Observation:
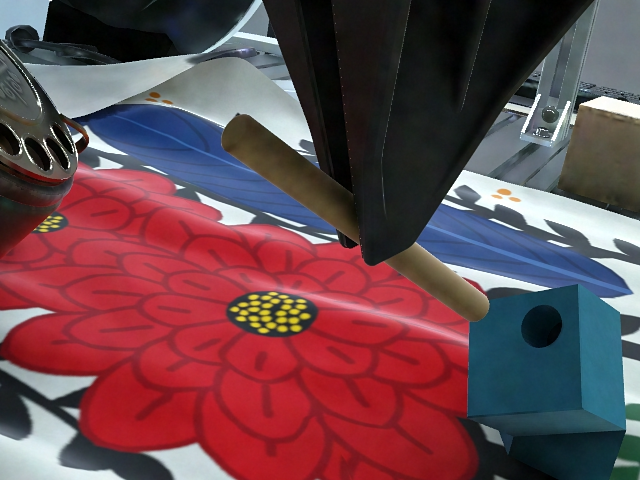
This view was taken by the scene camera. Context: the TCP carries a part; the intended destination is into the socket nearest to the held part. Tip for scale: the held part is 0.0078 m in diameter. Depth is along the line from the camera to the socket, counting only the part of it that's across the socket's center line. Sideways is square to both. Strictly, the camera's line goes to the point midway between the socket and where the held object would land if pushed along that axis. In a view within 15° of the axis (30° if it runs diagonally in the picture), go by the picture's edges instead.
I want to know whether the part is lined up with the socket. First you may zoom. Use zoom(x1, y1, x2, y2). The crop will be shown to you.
zoom(370, 210, 590, 430)
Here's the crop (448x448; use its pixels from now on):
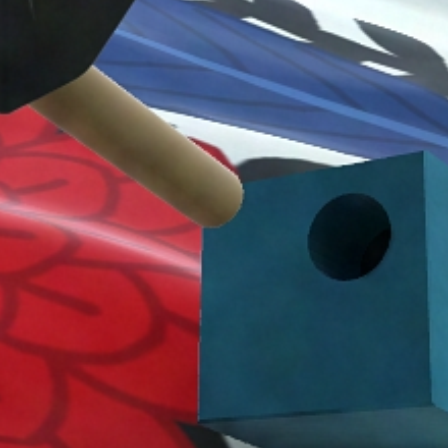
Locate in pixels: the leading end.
(217, 200)
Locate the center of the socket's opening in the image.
(348, 236)
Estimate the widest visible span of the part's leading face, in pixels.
63
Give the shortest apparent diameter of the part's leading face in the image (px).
51
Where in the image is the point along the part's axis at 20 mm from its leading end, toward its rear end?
(132, 138)
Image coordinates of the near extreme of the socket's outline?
(384, 256)
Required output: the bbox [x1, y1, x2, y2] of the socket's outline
[307, 192, 391, 281]
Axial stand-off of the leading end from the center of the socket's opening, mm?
29 mm
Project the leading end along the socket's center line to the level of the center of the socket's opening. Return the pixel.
(331, 264)
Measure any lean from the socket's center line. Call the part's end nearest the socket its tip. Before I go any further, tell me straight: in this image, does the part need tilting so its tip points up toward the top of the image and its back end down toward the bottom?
Yes
